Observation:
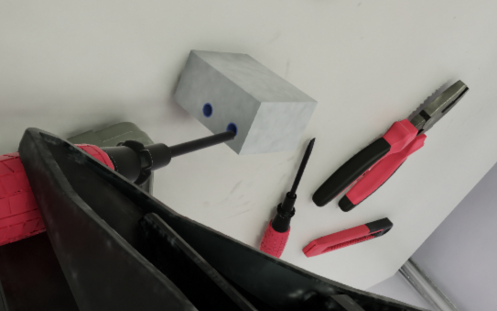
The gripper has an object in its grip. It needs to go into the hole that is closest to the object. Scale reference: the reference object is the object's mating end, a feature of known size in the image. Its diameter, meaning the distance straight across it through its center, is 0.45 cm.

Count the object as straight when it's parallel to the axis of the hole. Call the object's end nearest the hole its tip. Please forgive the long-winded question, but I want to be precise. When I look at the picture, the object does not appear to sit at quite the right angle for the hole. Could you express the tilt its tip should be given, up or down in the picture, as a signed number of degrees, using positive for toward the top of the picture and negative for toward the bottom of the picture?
-5.1°

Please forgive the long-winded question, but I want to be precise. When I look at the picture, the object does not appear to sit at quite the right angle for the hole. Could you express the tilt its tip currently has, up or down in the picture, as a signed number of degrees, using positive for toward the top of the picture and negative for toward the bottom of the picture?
+5.1°

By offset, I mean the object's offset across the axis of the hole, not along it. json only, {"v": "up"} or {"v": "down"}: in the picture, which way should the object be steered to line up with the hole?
{"v": "up"}

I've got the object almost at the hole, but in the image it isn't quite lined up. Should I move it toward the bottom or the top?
top

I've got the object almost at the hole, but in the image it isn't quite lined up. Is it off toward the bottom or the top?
bottom

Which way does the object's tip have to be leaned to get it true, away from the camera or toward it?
Toward

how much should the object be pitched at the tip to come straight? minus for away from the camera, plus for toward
+19.4°

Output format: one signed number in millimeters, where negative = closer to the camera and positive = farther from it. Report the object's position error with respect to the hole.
-5.6

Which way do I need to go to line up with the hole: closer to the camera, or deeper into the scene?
Deeper into the scene.
